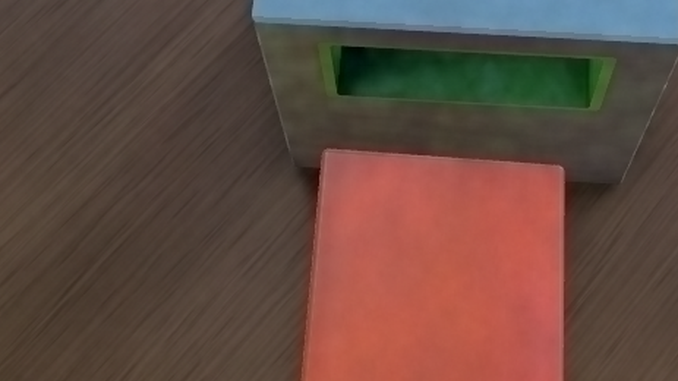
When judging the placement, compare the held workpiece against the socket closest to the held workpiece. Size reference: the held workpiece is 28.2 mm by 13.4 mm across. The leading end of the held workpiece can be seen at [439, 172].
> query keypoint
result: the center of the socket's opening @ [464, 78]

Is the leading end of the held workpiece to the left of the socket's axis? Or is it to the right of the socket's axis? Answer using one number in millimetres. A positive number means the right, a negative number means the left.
-2.5
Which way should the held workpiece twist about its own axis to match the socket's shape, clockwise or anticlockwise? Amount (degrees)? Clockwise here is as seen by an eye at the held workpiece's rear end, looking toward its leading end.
4 degrees anticlockwise
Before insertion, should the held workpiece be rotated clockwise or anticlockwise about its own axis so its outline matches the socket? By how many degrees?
4 degrees anticlockwise
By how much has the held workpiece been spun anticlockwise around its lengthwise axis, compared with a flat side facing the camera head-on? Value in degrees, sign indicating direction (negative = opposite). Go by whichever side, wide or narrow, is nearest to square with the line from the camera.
-4
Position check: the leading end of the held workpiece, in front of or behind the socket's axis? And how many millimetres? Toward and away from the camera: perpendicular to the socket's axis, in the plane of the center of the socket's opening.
3.0 mm in front
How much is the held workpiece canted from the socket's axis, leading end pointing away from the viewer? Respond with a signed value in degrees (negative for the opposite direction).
1
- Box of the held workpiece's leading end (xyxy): [321, 146, 565, 196]
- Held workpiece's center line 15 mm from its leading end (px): [433, 301]
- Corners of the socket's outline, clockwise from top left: [329, 45], [605, 59], [588, 108], [337, 95]
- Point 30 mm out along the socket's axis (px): [454, 324]
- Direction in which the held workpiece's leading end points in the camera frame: [0.05, -0.87, 0.49]
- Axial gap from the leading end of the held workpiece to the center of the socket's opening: 13.1 mm
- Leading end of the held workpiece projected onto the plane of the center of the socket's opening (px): [445, 68]
